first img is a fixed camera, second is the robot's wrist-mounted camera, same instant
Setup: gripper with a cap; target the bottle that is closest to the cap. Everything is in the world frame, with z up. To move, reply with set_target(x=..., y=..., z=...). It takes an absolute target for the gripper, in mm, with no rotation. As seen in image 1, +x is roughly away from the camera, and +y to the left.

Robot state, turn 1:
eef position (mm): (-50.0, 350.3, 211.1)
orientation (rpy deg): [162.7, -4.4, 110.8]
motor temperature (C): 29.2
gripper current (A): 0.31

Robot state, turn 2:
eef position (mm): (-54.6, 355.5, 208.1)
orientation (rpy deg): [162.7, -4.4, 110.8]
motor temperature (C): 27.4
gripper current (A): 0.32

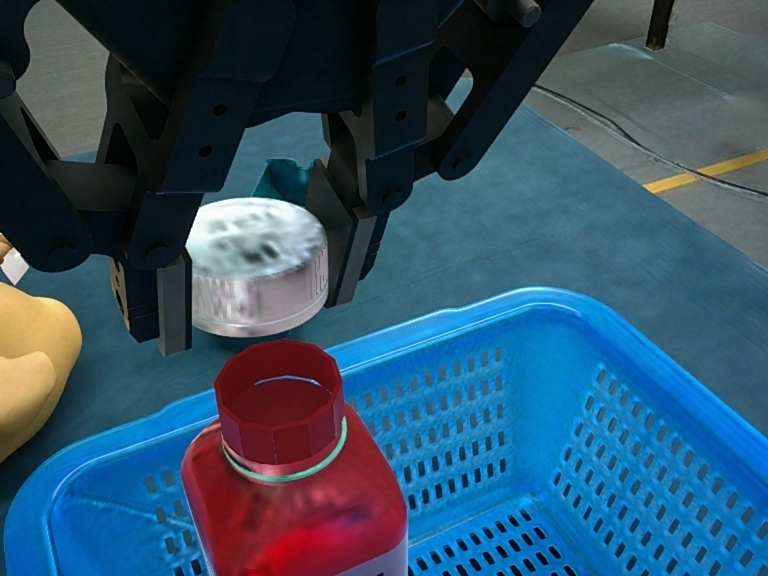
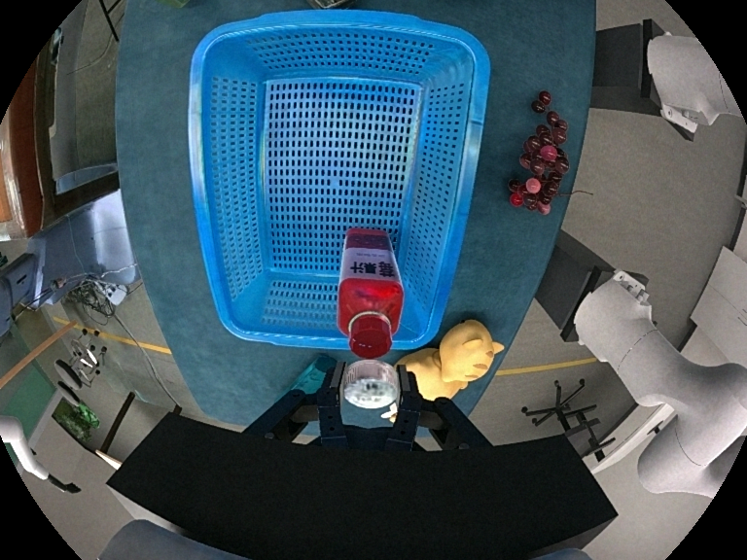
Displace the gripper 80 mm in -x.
set_target(x=-134.6, y=355.5, z=208.1)
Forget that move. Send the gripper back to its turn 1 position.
set_target(x=-50.0, y=350.3, z=211.1)
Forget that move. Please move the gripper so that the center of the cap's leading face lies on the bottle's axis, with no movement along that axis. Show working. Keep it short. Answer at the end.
Now at (-54.6, 355.5, 208.1)
Move by (-11.8, -4.3, 0.0)
x: -54.6 - 11.8 = -66.4
y: 355.5 - 4.3 = 351.2
z: 208.1 + 0.0 = 208.1
=> set_target(x=-66.4, y=351.2, z=208.1)
